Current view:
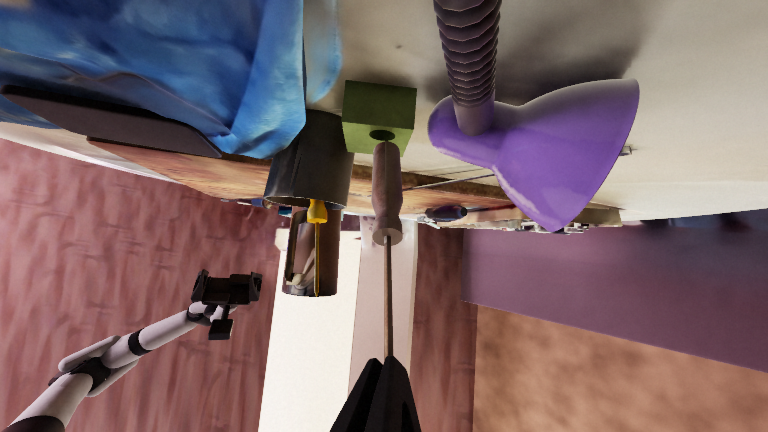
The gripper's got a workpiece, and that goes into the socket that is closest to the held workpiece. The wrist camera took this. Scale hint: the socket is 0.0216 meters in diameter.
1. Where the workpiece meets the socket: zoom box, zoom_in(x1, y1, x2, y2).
zoom_in(310, 100, 460, 250)
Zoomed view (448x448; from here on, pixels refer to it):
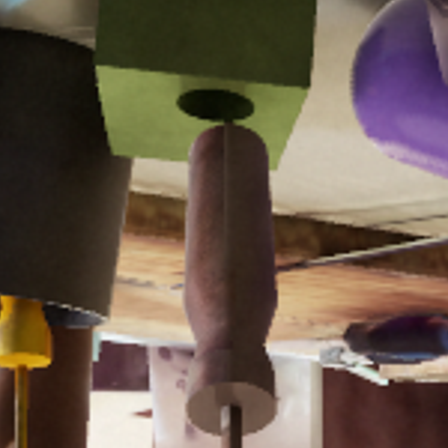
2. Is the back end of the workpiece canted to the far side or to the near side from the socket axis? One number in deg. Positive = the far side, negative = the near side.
-35
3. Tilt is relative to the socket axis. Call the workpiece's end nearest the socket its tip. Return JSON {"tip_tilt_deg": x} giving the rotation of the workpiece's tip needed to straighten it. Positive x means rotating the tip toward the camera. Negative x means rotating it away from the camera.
{"tip_tilt_deg": 35}
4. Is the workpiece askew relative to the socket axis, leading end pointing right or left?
left
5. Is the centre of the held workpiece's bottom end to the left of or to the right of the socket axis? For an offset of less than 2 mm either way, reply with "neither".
right
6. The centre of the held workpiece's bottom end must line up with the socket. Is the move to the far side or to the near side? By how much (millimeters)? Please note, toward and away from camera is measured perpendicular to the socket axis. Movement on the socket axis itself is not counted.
far side, 2 mm
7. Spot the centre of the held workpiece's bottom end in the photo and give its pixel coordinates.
(228, 148)
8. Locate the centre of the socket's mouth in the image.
(215, 106)
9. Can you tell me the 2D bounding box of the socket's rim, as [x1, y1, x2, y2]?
[176, 88, 255, 122]
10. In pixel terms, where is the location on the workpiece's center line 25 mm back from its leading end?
(229, 208)
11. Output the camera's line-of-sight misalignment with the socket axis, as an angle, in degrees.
67 deg
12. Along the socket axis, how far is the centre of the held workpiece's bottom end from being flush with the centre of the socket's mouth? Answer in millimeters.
12 mm
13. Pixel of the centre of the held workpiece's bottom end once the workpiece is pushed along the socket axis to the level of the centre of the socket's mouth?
(232, 104)
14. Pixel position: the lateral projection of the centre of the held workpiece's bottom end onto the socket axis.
(212, 150)
